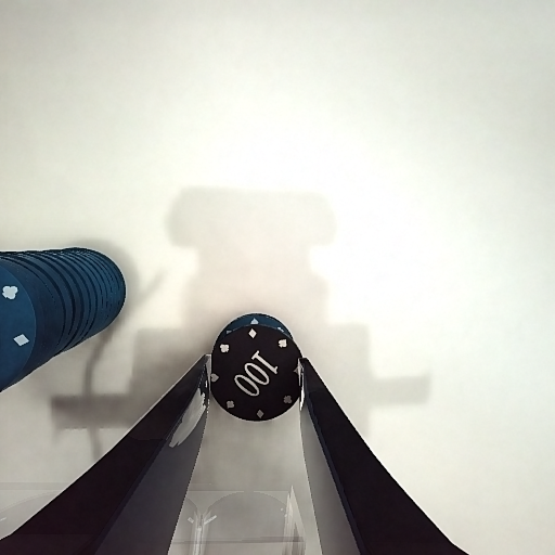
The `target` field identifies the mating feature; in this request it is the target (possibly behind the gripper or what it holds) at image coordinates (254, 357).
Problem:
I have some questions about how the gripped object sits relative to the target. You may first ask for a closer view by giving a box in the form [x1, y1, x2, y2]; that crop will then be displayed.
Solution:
[180, 290, 340, 450]
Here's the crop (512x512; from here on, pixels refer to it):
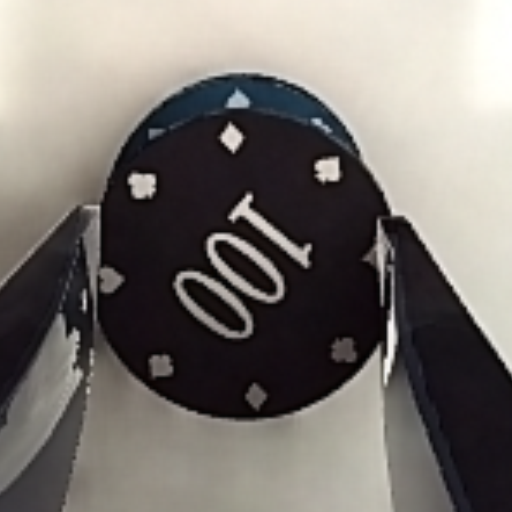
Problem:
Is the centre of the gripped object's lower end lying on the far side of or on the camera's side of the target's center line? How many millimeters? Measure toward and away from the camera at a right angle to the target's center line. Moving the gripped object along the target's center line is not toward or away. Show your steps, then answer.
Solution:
Leading end at (245, 258), target at (239, 215)
Gap along the axis ≈ 15.2 mm
Pushed straight on, it lands at (240, 222)
Its miss has a component of 6.9 px away from the camera
Scale that way ≈ 6.98 px/mm
Offset = 6.9 / 6.98 = 1.0 mm
So: 1.0 mm to the far side
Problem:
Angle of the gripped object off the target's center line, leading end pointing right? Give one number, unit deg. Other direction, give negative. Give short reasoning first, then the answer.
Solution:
Leading end at (245, 258)
10 mm back along its center line: (239, 295)
If it were straight, that would be at (250, 288)
The difference has a component of 12.0 px left
At about 8.85 px/mm, that's 12.0 / 8.85 = 1.4 mm
Its tail end leans asin(1.4 / 10) = 8° that way, so its leading end points right
So: +8
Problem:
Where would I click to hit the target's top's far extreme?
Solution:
(258, 349)
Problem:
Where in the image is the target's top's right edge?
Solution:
(370, 190)
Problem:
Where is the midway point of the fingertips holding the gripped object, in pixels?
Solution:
(245, 251)
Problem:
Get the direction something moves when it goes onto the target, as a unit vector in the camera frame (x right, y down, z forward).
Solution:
[-0.13, 0.01, 0.99]
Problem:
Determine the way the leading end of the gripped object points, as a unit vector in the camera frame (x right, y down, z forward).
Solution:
[0.00, -0.06, 1.00]
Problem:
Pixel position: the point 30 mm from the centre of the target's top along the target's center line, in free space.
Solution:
(250, 296)
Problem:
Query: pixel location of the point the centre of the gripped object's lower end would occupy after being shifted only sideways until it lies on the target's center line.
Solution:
(244, 250)
